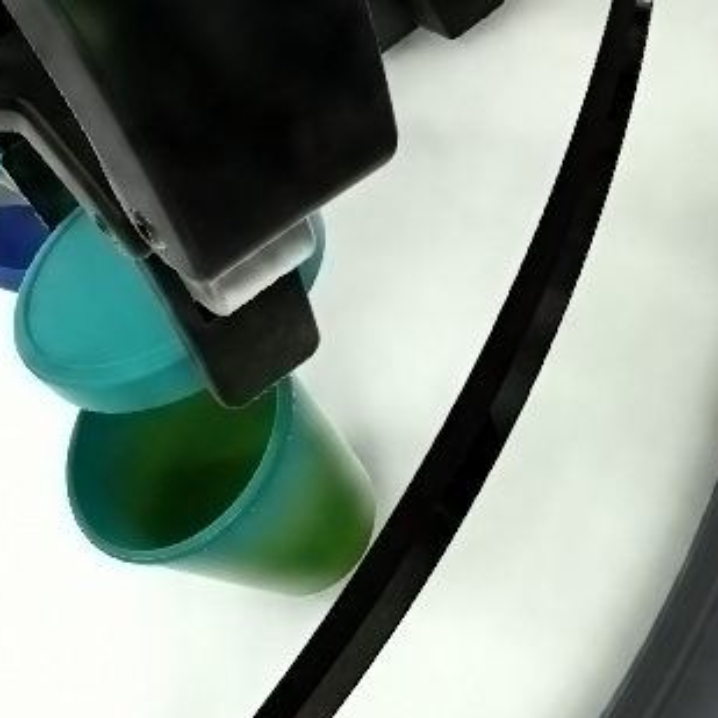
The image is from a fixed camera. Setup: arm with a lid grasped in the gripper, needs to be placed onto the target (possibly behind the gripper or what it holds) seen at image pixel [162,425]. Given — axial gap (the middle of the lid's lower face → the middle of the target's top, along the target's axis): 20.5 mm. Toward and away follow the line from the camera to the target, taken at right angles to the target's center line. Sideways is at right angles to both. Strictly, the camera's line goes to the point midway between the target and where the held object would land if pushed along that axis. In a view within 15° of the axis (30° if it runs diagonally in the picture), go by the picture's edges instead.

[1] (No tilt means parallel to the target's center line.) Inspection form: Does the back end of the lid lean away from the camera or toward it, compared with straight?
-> The back end leans 1.8° toward the camera.

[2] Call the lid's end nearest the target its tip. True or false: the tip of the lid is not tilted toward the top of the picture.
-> True

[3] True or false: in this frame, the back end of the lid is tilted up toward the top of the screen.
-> True

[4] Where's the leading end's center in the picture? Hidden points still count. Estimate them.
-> [167, 274]

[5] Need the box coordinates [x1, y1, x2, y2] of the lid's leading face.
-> [37, 167, 324, 413]

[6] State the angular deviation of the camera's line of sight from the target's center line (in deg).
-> 46.8°

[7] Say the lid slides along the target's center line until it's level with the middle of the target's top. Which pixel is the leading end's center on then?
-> [220, 320]
